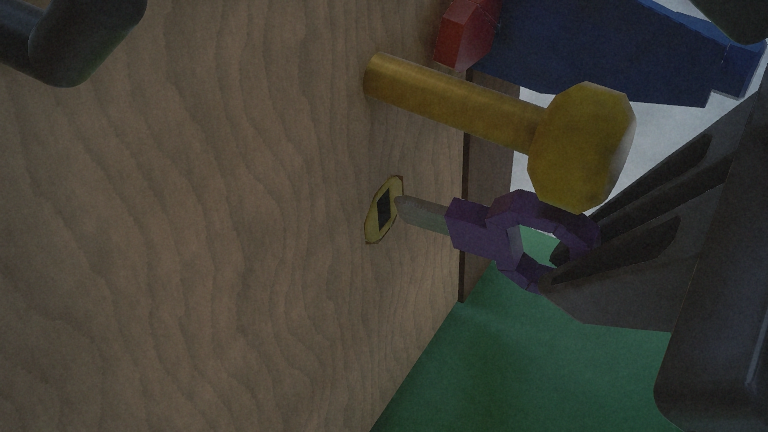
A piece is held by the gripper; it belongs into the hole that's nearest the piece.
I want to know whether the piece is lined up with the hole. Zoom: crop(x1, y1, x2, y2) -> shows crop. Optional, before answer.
crop(320, 100, 540, 320)
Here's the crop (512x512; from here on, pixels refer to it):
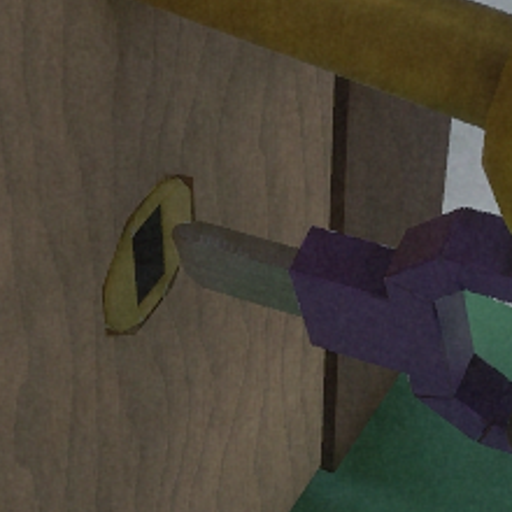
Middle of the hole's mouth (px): [148, 255]
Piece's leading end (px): [179, 248]
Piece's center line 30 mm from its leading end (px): [446, 325]
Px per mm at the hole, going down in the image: 9.1
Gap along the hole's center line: 6.1 mm
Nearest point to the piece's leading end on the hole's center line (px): [196, 276]
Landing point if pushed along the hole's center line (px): [130, 226]
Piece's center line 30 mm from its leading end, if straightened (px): [438, 361]
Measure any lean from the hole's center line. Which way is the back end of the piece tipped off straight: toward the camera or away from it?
The back end is tipped toward the camera.
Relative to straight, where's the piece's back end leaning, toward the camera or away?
It's leaning toward the camera.
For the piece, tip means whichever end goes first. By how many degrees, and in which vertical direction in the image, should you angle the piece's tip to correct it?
7° up
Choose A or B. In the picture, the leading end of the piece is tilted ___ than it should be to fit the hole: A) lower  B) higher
A
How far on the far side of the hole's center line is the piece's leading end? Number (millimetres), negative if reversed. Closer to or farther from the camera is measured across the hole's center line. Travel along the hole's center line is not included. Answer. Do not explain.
-8.1
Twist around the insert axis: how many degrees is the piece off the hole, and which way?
12°, counterclockwise
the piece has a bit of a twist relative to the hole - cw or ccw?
ccw
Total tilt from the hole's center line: 8 degrees
